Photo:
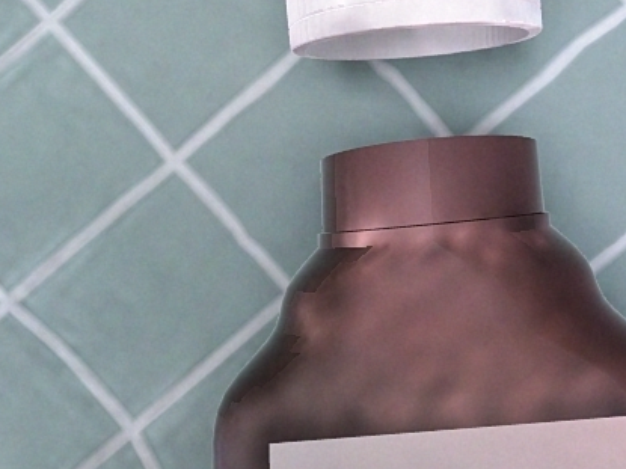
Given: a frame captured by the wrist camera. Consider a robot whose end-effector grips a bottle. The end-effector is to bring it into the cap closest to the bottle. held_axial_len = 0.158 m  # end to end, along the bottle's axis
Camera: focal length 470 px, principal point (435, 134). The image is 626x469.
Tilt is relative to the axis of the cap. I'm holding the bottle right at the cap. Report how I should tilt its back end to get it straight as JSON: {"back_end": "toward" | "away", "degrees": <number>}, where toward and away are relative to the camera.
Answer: {"back_end": "away", "degrees": 14}
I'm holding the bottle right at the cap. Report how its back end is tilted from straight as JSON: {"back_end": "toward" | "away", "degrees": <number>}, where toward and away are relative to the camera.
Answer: {"back_end": "toward", "degrees": 14}
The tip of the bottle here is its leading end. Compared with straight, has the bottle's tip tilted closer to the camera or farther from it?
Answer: Farther from the camera.
